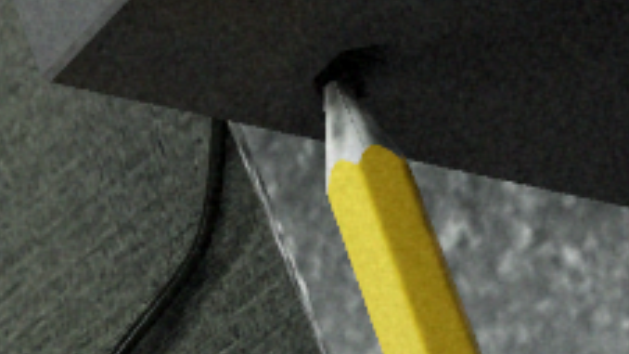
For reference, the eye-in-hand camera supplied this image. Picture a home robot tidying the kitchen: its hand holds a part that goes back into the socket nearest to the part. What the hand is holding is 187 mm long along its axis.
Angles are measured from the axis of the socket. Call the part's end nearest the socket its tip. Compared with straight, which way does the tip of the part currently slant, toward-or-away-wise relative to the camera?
Away from the camera

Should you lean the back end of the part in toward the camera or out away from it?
away

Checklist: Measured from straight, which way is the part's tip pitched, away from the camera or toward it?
The tip is pitched 8° away from the camera.

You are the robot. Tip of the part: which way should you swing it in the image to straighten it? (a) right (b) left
b

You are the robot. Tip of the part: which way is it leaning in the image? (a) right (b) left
a

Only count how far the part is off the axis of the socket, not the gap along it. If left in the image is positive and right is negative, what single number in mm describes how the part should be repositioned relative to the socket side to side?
-2 mm

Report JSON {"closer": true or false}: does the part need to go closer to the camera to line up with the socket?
{"closer": false}

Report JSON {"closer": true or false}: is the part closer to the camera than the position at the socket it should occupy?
{"closer": true}
